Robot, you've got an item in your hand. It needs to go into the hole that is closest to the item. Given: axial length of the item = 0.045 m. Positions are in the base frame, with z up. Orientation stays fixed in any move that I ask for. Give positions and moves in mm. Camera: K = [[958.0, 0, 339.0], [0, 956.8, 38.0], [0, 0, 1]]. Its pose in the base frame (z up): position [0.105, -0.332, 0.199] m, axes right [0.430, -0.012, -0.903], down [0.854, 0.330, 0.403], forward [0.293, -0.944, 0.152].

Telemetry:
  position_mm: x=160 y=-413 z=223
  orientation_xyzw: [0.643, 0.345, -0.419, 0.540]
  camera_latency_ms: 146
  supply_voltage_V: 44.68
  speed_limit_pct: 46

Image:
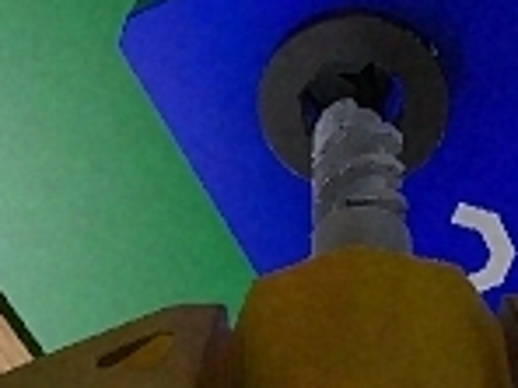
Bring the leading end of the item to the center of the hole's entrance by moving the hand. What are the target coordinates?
x=160 y=-419 z=223

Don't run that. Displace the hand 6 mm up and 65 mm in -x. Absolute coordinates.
x=95 y=-413 z=229
